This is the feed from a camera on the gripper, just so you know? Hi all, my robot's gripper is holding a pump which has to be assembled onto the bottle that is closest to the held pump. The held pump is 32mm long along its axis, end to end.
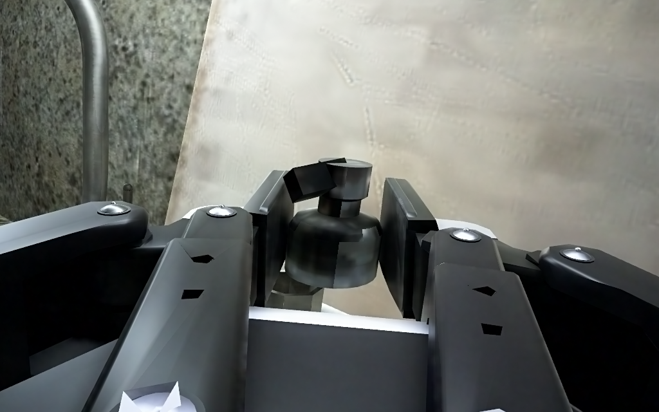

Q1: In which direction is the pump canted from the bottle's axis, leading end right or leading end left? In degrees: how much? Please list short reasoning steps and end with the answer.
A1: Leading end at (330, 271)
30 mm back along its center line: (345, 163)
If it were straight, that would be at (346, 162)
The difference has a component of 0.8 px left
At about 3.85 px/mm, that's 0.8 / 3.85 = 0.2 mm
Its top leans asin(0.2 / 30) = 0° that way
=> 0°
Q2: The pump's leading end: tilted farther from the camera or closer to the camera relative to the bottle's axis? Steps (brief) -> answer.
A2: If it were straight, the pump would be seen about 71° from end-on
It's seen about 68° from end-on
Its top leans 71 - 68 = 3° closer to the camera, so its leading end points farther from the camera
=> farther
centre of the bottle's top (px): (288, 282)
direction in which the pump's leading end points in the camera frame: [-0.13, 0.96, 0.24]
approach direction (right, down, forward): [-0.13, 0.97, 0.20]
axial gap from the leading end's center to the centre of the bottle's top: 4.5 mm
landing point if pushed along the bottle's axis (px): (328, 287)
